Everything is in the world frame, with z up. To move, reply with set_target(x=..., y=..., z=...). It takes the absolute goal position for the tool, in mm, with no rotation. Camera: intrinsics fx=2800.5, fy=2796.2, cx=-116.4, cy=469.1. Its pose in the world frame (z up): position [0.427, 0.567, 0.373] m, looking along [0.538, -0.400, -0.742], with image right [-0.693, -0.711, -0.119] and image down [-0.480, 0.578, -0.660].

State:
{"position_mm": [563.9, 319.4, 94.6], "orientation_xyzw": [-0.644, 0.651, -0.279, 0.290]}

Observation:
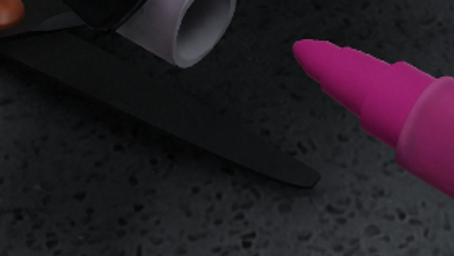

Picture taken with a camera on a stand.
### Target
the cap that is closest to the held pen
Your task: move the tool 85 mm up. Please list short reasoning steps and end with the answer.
Now at [563.9, 319.4, 94.6]
Move by [0.0, 0.0, 85.0]
x: 563.9 + 0.0 = 563.9
y: 319.4 + 0.0 = 319.4
z: 94.6 + 85.0 = 179.6
=> set_target(x=563.9, y=319.4, z=179.6)
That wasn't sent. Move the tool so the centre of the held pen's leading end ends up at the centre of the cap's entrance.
set_target(x=582.0, y=319.8, z=90.1)
